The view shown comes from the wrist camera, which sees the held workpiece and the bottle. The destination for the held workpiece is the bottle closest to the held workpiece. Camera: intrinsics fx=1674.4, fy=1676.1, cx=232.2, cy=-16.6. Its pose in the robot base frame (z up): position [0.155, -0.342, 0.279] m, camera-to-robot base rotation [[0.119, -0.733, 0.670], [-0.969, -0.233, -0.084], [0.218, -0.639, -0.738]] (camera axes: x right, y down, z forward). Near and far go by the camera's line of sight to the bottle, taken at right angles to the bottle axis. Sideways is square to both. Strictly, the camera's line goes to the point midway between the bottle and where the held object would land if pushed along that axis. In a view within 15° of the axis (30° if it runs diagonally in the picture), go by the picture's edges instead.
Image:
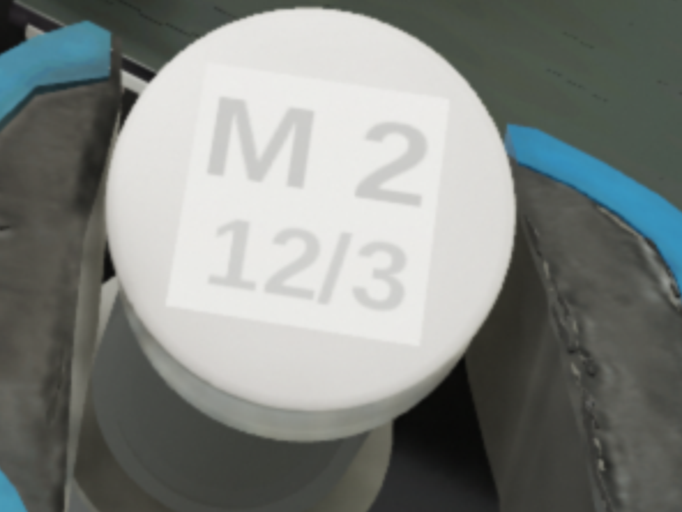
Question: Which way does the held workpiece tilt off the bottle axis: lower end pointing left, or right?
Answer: right

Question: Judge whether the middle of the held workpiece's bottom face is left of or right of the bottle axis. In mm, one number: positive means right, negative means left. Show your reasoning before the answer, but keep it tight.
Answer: Lower end at (302, 248), bottle at (273, 297)
Gap along the axis ≈ 11.2 mm
Pushed straight on, it lands at (278, 299)
Its miss has a component of 5.0 px right
Scale that way ≈ 8.66 px/mm
Offset = 5.0 / 8.66 = 0.6 mm
=> 0.6

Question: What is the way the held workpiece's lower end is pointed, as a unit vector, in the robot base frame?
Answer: [0.40, -0.16, -0.90]

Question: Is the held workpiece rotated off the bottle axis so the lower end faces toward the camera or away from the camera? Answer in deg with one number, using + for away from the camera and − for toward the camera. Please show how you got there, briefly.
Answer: Lower end at (302, 248)
20 mm back along its center line: (308, 214)
If it were straight, that would be at (350, 146)
The difference has a component of 67.9 px toward the camera
At about 7.88 px/mm, that's 67.9 / 7.88 = 8.6 mm
Its top leans asin(8.6 / 20) = 25° that way, so its lower end points away from the camera
=> 25

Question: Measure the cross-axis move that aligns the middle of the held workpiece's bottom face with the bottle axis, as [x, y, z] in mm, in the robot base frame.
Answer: [0.1, 0.6, 0.0]
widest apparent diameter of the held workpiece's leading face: 375 px
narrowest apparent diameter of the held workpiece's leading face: 368 px
